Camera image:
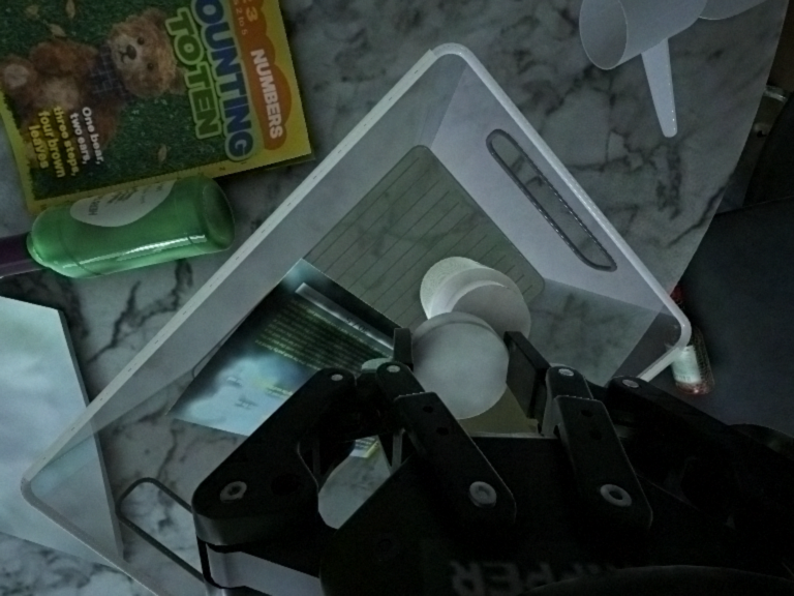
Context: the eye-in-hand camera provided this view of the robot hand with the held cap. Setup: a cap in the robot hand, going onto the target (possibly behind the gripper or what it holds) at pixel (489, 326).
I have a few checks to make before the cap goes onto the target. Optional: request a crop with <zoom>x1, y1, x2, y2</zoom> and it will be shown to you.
<zoom>380, 220, 640, 480</zoom>
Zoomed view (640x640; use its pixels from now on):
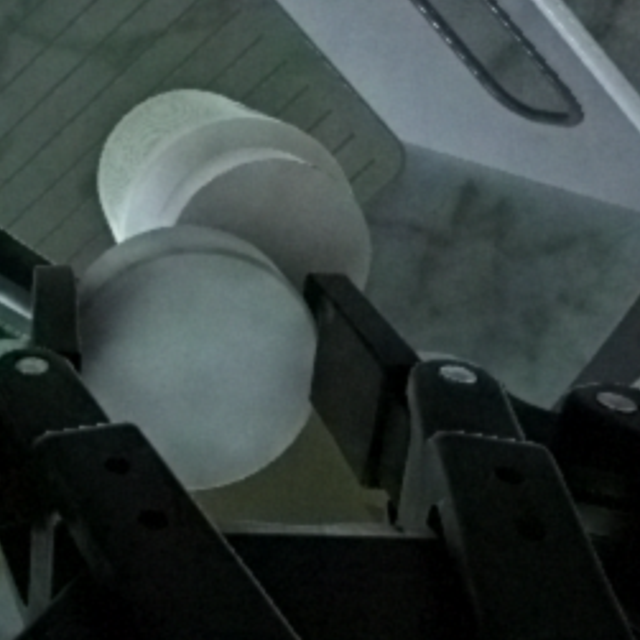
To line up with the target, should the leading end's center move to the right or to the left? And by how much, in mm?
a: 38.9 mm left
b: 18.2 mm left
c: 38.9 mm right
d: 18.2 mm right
d
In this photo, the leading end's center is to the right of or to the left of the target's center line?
Left
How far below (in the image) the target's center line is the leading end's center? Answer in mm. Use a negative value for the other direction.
14.8
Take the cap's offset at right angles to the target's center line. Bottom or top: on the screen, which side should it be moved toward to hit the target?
top
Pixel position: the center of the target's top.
(269, 260)
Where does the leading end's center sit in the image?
(178, 340)
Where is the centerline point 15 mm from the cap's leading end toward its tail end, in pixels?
(192, 372)
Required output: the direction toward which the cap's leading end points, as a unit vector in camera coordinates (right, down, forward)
[-0.01, -0.22, 0.98]
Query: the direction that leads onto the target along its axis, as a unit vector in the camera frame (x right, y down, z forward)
[-0.03, -0.20, 0.98]
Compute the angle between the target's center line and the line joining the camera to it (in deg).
22 degrees
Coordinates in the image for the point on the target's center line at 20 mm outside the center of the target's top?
(301, 292)
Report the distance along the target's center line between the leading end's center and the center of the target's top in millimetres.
4.3 mm
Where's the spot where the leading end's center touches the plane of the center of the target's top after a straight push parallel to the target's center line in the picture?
(174, 333)
